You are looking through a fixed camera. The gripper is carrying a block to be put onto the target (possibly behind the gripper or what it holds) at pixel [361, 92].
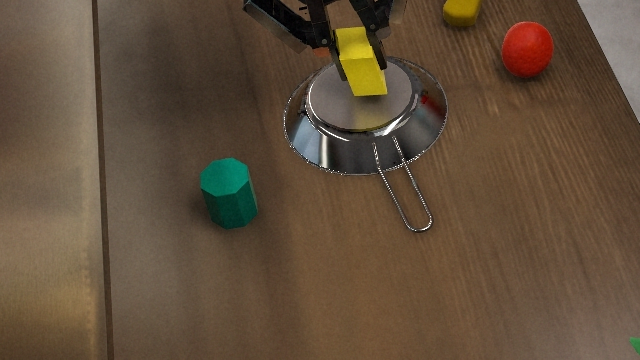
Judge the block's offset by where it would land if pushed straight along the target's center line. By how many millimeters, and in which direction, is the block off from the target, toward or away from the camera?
2.5 mm away from the camera

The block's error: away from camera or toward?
Away from the camera.

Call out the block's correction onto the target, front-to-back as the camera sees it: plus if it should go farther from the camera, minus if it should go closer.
-2.5 mm

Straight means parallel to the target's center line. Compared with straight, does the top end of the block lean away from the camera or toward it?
away

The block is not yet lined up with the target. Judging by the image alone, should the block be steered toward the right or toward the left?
Toward the left

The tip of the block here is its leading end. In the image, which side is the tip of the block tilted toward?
Right

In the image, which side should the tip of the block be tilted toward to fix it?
Left

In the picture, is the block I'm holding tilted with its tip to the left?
No
